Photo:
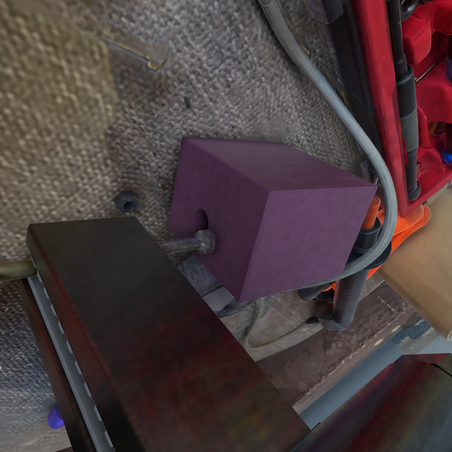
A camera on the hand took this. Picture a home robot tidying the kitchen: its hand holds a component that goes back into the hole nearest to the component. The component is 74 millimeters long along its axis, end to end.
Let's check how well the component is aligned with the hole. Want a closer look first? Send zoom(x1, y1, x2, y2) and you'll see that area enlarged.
zoom(110, 170, 240, 300)
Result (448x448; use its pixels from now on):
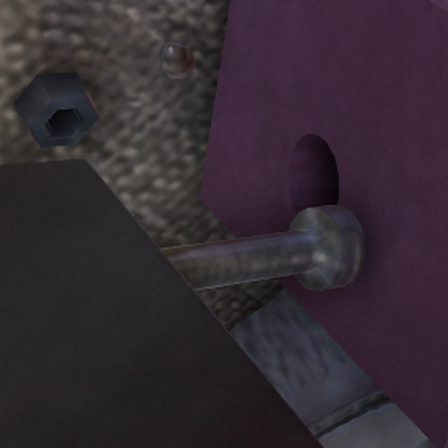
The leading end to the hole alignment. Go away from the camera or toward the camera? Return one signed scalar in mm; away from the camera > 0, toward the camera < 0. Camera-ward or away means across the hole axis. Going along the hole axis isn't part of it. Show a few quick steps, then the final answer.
Leading end at (345, 244), hole at (313, 183)
Gap along the axis ≈ 0.6 mm
Pushed straight in, it lands at (351, 244)
Its miss has a component of 30.2 px toward the camera
Scale that way ≈ 6.13 px/mm
Offset = 30.2 / 6.13 = 4.9 mm
=> 4.9
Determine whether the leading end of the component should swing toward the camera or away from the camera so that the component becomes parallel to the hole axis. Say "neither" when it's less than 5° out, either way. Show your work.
If it were straight, the component would be seen about 57° from end-on
It's seen about 49° from end-on
Its rear end leans 57 - 49 = 8° toward the camera, so its leading end points away from the camera
=> toward
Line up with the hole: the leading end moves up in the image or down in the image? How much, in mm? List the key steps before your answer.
Leading end at (345, 244), hole at (313, 183)
Gap along the axis ≈ 0.6 mm
Pushed straight in, it lands at (351, 244)
Its miss has a component of 64.9 px down in the image
Scale that way ≈ 11.34 px/mm
Offset = 64.9 / 11.34 = 5.7 mm
=> up, 5.7 mm
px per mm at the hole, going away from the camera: 5.9
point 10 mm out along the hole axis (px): (213, 193)
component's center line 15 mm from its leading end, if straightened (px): (188, 266)
